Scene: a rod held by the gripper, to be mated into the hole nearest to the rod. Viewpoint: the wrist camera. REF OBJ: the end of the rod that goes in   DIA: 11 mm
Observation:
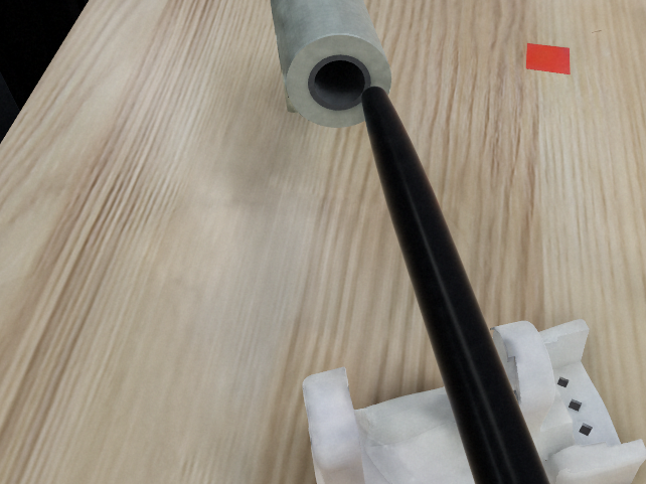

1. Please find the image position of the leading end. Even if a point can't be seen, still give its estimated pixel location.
(372, 93)
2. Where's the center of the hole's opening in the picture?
(339, 83)
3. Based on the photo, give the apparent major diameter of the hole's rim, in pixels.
51
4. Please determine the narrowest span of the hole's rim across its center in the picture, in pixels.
44
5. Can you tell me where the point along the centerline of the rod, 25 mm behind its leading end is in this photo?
(390, 143)
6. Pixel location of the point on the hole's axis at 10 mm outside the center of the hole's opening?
(344, 100)
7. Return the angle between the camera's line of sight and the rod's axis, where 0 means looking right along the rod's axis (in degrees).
32
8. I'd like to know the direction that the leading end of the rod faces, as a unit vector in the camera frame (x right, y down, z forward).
[-0.30, -0.64, 0.71]
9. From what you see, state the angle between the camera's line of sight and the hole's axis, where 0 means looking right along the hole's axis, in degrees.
29
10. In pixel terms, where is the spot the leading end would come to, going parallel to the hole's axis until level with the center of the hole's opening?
(364, 68)
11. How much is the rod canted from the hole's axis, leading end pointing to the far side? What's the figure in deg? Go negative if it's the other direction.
-1
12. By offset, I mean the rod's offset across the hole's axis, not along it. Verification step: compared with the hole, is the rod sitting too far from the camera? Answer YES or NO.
NO
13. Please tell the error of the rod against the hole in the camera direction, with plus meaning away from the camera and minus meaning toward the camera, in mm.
-2.5 mm
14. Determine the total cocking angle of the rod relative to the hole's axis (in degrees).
1
